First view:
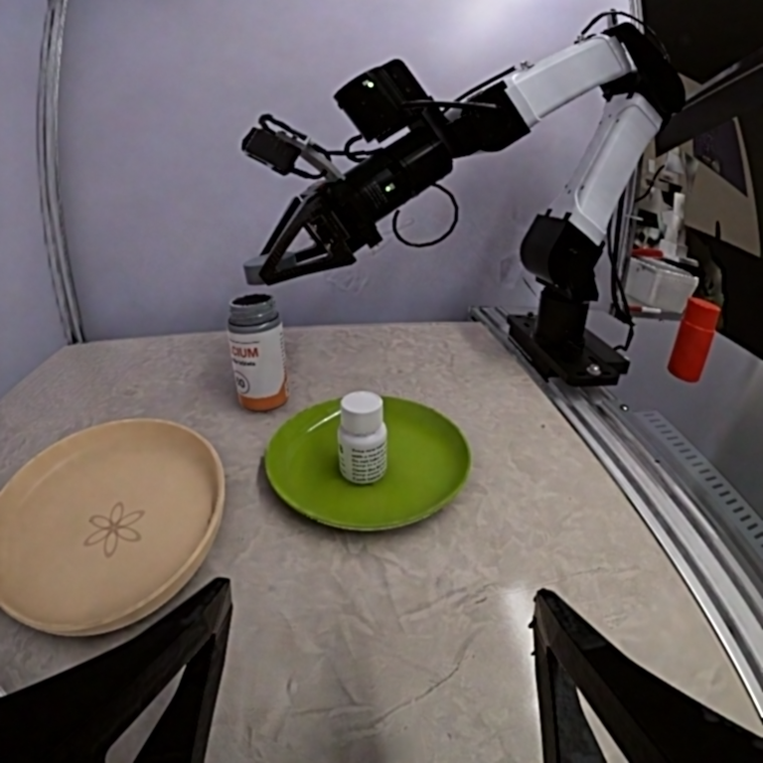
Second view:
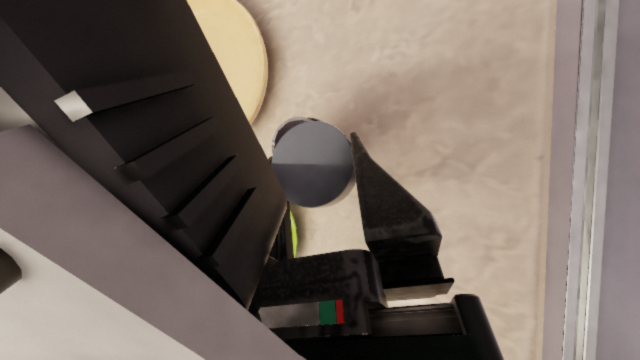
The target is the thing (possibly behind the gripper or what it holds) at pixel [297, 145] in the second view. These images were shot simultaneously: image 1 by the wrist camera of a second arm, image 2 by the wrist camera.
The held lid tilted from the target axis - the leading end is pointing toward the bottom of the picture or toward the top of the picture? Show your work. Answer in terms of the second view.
Leading end at [319, 168]
10 mm back along its center line: [314, 165]
If it were straight, that would be at [314, 167]
The difference has a component of 1.6 px toward the top of the picture
At about 1.71 px/mm, that's 1.6 / 1.71 = 0.9 mm
Its back end leans asin(0.9 / 10) = 5° that way, so its leading end points toward the bottom of the picture
Final answer: down
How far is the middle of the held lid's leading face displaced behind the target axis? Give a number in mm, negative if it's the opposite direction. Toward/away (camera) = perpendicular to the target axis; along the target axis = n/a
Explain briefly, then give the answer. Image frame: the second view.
The second view: leading end at [319, 168], target at [297, 145]
The first view: leading end at [272, 276], target at [251, 299]
Let g be the gap along the axis, d the offset away from the second view's camera, and s the offset downward in the second view
s ≈ 10.3 mm
In the second view it looks -18.1 mm out along the axis: 0.39 g + 0.92 d - 0.07 s = -18.1
In the first view it looks 18.5 mm out along the axis: 0.97 g - 0.23 d - 0.13 s = 18.5
Solving: g = 14.5 mm, d = -25.0 mm
Final answer: -25.0
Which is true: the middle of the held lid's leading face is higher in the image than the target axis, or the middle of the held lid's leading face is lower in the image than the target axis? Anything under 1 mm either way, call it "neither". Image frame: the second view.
lower
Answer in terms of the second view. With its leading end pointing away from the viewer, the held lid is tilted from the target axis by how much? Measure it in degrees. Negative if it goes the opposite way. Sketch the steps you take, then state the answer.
If it were straight, the held lid would be seen about 16° from end-on
It's seen about 20° from end-on
Its back end leans 20 - 16 = 4° away from the viewer, so its leading end points toward the viewer
Final answer: -4
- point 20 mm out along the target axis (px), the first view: [249, 277]
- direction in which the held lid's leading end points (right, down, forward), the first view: [0.10, 0.85, 0.52]
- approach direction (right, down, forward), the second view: [0.27, 0.00, 0.96]
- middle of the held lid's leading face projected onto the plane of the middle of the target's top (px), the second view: [325, 169]
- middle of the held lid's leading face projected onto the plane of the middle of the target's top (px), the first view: [273, 291]
